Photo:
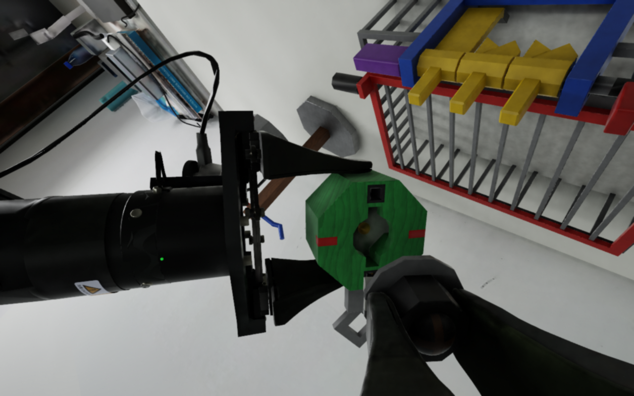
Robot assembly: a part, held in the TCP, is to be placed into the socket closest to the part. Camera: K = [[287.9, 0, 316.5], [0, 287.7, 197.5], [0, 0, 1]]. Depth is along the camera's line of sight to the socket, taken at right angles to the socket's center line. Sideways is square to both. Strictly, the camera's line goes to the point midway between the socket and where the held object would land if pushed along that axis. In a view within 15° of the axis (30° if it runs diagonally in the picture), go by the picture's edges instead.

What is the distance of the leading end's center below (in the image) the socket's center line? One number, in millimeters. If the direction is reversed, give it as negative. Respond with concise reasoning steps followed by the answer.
Leading end at [400, 280], socket at [373, 237]
Gap along the axis ≈ 38.2 mm
Pushed straight in, it lands at [368, 247]
Its miss has a component of 10.1 px down in the image
Scale that way ≈ 1.73 px/mm
Offset = 10.1 / 1.73 = 5.8 mm
=> 5.8
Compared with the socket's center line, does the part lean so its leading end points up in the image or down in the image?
up
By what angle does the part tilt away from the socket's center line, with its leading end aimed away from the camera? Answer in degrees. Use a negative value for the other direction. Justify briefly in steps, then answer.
Leading end at [400, 280]
30 mm back along its center line: [429, 328]
If it were straight, that would be at [442, 323]
The difference has a component of 4.5 px closer to the camera
At about 2.13 px/mm, that's 4.5 / 2.13 = 2.1 mm
Its tail end leans asin(2.1 / 30) = 4° that way, so its leading end points farther from the camera
=> 4
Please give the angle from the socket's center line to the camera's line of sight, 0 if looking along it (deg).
32
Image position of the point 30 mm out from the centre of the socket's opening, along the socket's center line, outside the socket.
[398, 260]
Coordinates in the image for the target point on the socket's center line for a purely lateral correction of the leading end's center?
[407, 268]
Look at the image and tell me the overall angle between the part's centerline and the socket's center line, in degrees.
10
